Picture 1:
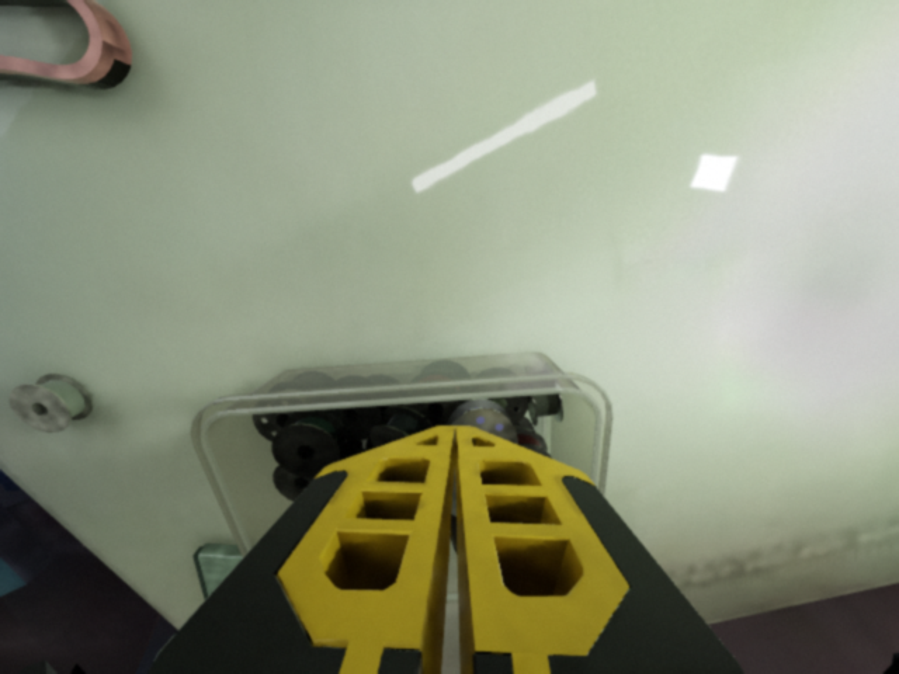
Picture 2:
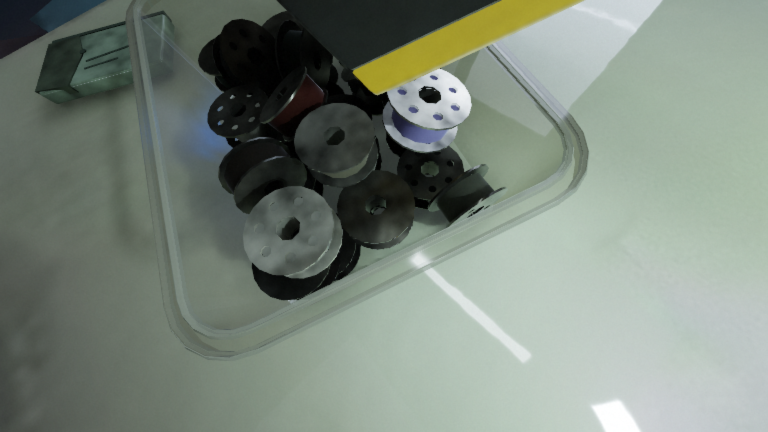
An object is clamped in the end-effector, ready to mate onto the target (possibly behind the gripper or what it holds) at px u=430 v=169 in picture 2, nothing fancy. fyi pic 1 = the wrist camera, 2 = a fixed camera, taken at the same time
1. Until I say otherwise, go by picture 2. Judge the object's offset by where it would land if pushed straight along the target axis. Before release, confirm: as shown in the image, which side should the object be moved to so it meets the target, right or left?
Right
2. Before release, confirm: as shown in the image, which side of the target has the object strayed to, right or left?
Left
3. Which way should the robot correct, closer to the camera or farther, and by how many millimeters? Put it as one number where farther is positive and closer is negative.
-6 mm
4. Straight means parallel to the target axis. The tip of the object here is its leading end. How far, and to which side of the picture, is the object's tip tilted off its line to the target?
12° to the left
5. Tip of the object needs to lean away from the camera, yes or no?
Yes
